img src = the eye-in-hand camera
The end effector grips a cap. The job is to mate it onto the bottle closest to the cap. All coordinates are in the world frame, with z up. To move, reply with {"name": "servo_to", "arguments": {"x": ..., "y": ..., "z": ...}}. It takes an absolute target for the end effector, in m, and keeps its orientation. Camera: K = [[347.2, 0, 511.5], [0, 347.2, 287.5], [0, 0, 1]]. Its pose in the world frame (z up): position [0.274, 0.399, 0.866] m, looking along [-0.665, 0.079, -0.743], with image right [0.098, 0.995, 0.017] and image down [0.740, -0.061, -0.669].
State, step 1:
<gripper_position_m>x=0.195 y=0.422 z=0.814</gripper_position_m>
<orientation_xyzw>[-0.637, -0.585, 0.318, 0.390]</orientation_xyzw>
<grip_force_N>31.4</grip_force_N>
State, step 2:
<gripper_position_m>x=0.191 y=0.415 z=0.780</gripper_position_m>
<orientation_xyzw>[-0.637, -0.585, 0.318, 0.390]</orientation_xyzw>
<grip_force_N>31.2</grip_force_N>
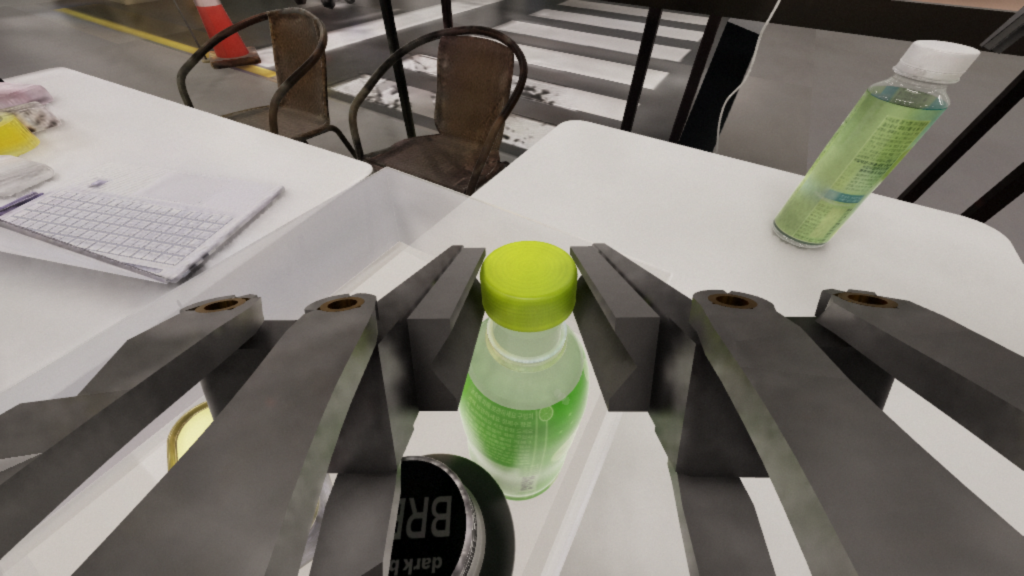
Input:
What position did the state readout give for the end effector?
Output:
x=0.191 y=0.415 z=0.780
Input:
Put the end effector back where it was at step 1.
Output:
{"name": "servo_to", "arguments": {"x": 0.195, "y": 0.422, "z": 0.814}}
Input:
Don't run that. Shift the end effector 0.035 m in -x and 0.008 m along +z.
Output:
{"name": "servo_to", "arguments": {"x": 0.156, "y": 0.415, "z": 0.788}}
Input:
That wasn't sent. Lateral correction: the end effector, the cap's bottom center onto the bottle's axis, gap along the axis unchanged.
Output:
{"name": "servo_to", "arguments": {"x": 0.188, "y": 0.416, "z": 0.780}}
